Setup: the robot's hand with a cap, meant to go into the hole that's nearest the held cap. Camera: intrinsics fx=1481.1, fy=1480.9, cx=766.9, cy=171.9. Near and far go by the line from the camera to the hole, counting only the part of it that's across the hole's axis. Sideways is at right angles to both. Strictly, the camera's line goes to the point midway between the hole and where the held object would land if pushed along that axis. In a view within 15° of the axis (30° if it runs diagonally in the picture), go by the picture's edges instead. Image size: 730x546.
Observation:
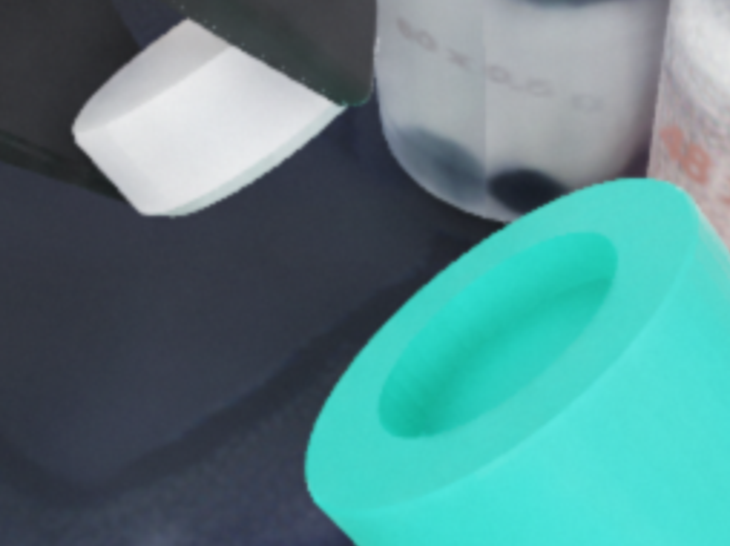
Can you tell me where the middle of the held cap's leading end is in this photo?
(269, 132)
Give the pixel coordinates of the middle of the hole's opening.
(496, 329)
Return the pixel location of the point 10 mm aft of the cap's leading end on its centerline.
(200, 48)
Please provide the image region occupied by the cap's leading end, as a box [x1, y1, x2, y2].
[149, 46, 386, 226]
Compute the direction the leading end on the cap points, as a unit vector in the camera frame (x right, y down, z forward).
[0.50, 0.76, 0.42]
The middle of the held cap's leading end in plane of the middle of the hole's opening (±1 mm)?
No
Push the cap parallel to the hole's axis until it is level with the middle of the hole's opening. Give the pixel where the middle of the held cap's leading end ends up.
(456, 353)
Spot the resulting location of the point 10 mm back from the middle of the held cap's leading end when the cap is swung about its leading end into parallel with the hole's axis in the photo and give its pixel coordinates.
(199, 49)
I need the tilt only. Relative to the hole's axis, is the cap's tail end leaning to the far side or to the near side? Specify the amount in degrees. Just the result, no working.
Near side, 1°
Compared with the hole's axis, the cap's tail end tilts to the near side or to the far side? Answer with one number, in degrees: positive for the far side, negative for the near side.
-1
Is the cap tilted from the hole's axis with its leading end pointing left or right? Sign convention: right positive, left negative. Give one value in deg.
-1
